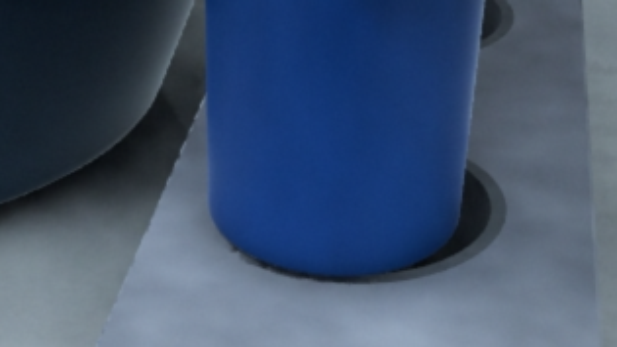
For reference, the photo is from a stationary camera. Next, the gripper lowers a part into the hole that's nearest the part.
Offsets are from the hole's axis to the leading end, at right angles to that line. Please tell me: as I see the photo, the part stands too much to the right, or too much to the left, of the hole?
Too much to the left
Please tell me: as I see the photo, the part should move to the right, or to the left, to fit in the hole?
To the right
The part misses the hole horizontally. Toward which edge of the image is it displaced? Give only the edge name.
left
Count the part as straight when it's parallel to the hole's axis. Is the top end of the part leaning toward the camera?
Yes
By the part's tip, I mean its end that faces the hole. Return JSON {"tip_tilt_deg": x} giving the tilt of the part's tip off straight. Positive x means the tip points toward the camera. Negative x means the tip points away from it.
{"tip_tilt_deg": -2}
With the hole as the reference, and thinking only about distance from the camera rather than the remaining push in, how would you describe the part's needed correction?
Further from the camera
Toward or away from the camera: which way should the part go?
Away from the camera
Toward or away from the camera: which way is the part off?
Toward the camera
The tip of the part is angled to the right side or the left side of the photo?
It is angled to the left side.
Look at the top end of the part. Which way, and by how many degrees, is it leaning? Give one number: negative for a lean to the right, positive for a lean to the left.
-3°
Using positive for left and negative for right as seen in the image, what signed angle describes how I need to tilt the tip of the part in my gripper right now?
-3°
